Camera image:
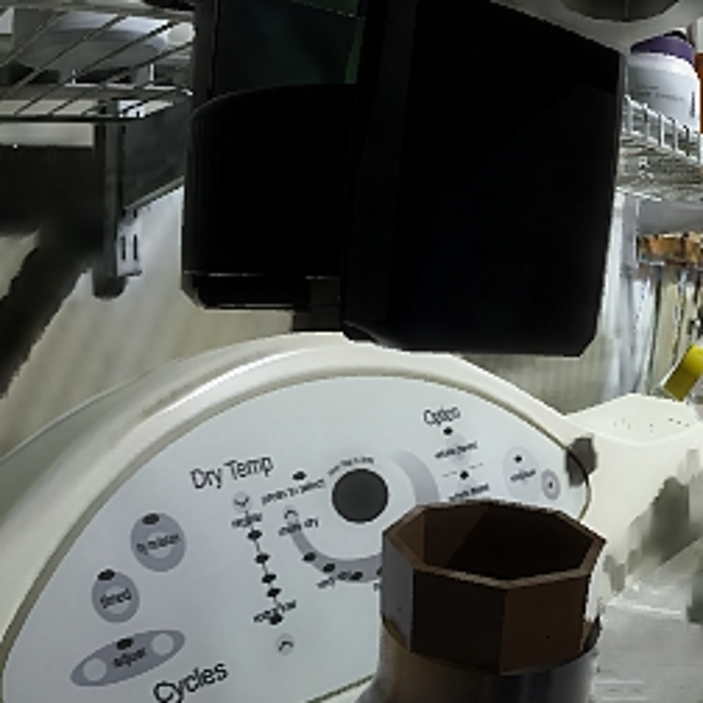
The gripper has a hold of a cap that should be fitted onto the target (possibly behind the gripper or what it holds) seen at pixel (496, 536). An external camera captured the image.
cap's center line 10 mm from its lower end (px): (347, 168)

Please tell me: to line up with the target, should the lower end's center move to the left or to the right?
right

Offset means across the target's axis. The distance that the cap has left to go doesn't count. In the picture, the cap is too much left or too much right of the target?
Too much left
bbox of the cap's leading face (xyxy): [181, 264, 505, 281]

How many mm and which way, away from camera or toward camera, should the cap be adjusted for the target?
4.4 mm away from the camera.

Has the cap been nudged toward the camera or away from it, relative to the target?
Toward it
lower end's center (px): (343, 270)
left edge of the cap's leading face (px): (188, 269)

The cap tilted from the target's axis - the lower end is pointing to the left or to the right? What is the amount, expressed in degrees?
1 degree left
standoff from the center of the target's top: 2.86 cm
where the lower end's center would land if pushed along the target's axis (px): (340, 545)
